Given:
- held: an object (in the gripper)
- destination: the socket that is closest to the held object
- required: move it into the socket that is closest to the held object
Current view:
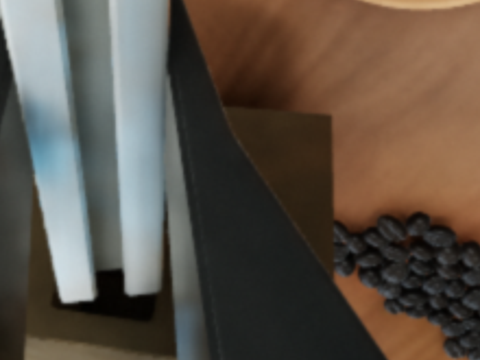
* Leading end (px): [106, 248]
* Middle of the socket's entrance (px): [110, 265]
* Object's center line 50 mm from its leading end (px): [94, 113]
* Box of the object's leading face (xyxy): [55, 198, 162, 303]
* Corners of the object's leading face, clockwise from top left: [55, 208], [149, 198], [162, 291], [59, 303]
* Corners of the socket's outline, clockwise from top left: [74, 215], [168, 226], [152, 322], [49, 307]
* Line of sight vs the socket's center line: 30.1°
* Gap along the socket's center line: 7.5 mm
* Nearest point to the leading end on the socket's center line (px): [106, 247]
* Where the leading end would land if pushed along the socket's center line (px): [111, 266]
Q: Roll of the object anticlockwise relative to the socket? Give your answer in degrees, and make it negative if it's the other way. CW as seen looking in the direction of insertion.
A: 16.7
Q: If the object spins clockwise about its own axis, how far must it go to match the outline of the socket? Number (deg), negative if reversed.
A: 16.7
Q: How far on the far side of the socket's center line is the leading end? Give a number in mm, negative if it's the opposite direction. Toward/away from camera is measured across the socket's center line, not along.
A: -0.2
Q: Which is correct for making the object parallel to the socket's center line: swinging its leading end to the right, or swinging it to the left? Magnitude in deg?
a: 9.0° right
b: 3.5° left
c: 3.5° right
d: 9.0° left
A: c
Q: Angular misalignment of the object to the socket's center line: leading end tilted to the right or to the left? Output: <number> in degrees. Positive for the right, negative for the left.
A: -3.5
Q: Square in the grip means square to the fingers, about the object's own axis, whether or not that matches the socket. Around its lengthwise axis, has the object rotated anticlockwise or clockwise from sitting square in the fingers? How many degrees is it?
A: Anticlockwise, 6.0°
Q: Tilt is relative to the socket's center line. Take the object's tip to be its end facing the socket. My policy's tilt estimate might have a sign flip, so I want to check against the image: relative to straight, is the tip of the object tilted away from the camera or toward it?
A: The tip is tilted away from the camera.
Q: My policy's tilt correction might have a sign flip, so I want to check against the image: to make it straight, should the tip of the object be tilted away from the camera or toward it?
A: The tip should be tilted toward the camera.
